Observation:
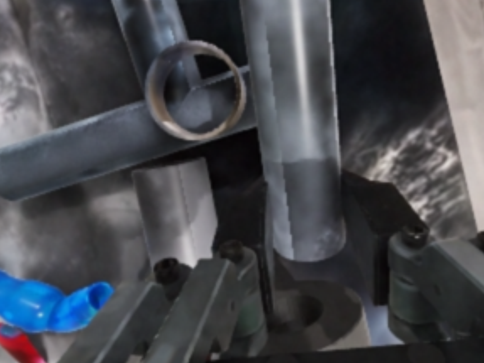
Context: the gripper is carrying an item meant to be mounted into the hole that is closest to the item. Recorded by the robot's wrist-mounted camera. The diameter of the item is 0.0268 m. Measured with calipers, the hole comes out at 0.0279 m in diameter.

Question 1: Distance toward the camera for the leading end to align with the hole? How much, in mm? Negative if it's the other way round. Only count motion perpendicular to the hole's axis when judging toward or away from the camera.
-7
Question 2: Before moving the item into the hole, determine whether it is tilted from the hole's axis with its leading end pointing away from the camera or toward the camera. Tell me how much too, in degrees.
Away, 13.1°
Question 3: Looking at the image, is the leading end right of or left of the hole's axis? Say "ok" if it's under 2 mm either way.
Right
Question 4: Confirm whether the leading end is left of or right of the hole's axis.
Right
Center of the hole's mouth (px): [289, 312]
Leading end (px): [309, 241]
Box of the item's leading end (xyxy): [273, 224, 345, 262]
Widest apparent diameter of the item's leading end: 71 px
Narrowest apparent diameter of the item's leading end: 38 px
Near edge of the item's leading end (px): [315, 261]
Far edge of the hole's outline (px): [287, 296]
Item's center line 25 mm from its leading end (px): [302, 180]
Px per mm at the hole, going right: 2.5
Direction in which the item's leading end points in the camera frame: [0.13, 0.94, 0.32]
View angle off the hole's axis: 61.9°
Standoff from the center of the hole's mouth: 29 mm
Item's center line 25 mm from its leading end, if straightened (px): [294, 177]
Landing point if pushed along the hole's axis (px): [325, 313]
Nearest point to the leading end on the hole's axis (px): [273, 244]
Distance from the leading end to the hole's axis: 15 mm
